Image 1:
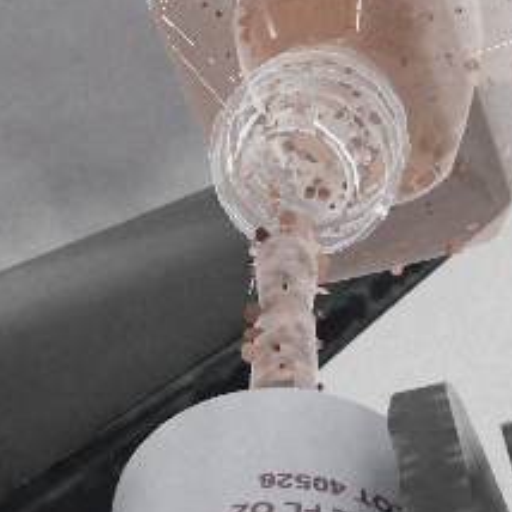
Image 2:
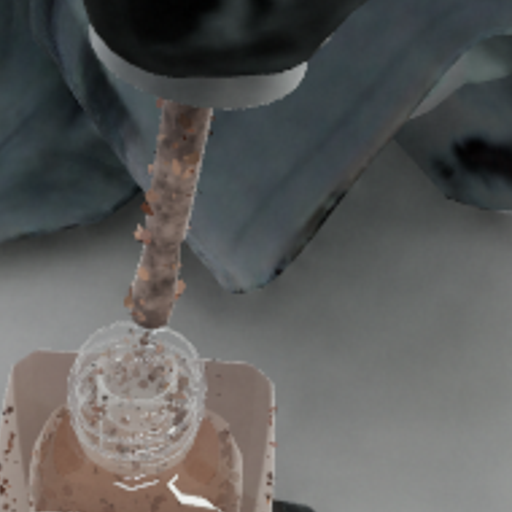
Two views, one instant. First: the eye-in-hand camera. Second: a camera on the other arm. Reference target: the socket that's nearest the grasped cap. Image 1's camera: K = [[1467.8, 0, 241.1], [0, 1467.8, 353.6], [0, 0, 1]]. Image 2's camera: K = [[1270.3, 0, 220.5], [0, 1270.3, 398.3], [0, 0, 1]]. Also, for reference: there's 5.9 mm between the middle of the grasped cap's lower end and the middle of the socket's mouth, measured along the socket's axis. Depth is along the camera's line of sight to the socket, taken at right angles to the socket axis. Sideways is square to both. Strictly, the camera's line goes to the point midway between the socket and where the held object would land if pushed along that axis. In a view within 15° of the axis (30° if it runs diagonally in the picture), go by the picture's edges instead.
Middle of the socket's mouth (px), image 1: (294, 181)
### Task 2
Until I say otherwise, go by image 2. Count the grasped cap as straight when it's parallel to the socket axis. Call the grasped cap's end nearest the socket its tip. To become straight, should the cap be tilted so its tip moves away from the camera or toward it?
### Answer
It should be tilted so its tip moves away from the camera.
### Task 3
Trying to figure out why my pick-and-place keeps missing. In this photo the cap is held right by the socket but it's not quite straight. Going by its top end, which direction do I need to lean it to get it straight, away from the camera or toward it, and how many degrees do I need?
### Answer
Toward the camera, 9°
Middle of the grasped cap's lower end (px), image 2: (145, 319)
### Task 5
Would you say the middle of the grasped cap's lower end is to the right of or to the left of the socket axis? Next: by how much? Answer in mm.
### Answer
Right, 0.6 mm
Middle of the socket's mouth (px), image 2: (137, 367)
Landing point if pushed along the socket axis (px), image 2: (143, 362)
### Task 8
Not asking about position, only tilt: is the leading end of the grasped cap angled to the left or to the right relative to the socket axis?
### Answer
Left
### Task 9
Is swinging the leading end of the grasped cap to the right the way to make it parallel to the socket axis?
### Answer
Yes
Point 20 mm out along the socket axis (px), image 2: (142, 203)
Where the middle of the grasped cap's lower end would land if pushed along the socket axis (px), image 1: (306, 186)
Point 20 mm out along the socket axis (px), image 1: (215, 356)
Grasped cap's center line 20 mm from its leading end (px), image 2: (182, 109)
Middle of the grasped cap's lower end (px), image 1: (286, 231)
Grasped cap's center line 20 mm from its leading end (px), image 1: (281, 445)
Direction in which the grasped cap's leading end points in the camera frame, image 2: [-0.17, 0.69, 0.70]
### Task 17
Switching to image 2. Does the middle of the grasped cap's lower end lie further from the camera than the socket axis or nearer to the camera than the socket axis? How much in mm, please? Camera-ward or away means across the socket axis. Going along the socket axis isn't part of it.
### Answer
Further, 0.5 mm
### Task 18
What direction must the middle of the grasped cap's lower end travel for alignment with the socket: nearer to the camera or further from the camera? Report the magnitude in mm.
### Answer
Nearer, 0.5 mm
